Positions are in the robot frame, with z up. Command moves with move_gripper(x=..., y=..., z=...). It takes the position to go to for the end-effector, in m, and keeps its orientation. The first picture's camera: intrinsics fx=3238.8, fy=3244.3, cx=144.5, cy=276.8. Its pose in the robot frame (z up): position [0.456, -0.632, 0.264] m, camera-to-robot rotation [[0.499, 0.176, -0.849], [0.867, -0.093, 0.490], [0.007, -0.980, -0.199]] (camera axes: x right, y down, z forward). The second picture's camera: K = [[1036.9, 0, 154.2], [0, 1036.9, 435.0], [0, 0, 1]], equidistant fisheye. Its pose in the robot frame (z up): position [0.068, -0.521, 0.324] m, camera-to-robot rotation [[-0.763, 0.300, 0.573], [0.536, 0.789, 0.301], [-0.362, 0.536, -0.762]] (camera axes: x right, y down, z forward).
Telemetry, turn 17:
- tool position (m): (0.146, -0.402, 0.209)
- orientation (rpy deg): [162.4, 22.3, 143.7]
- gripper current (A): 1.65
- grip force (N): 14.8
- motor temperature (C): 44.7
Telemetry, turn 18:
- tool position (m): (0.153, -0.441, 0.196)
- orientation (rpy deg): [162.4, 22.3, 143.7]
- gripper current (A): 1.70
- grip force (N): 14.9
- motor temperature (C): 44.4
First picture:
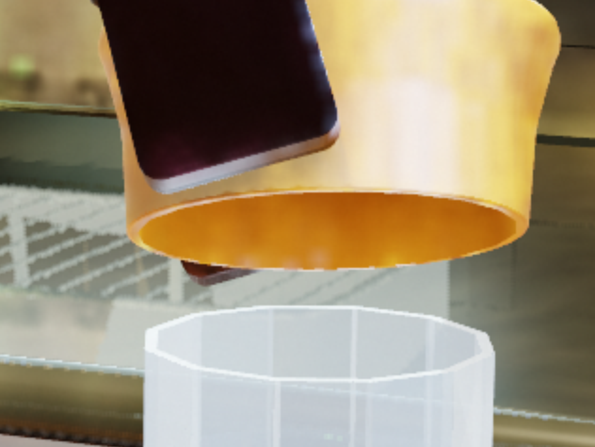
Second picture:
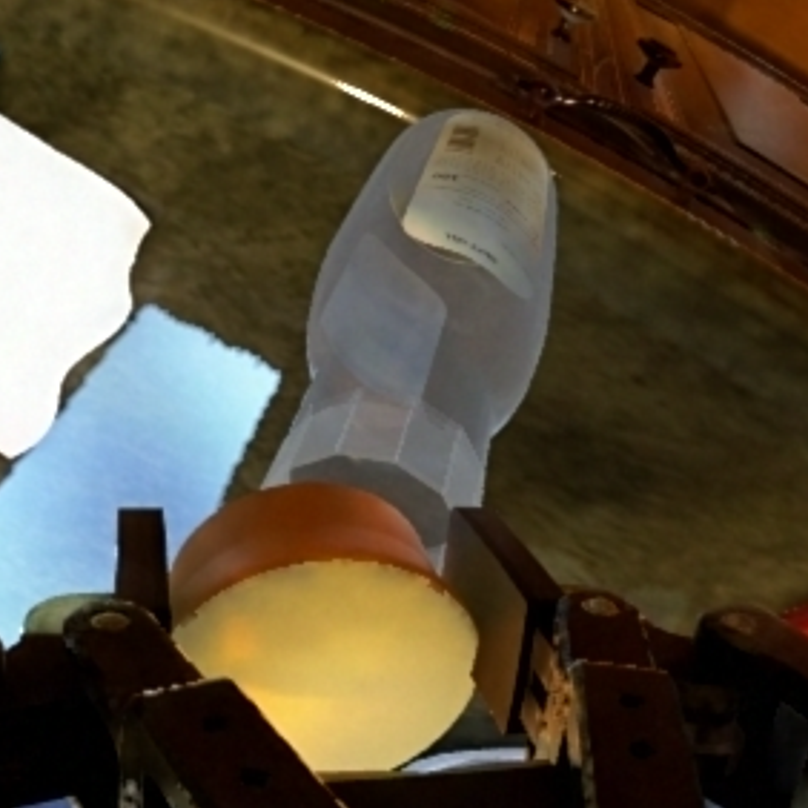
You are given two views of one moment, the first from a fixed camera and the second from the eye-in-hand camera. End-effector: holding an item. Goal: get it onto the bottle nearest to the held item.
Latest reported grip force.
14.9 N
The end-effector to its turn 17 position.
move_gripper(x=0.146, y=-0.402, z=0.209)
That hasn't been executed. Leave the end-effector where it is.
move_gripper(x=0.153, y=-0.441, z=0.196)
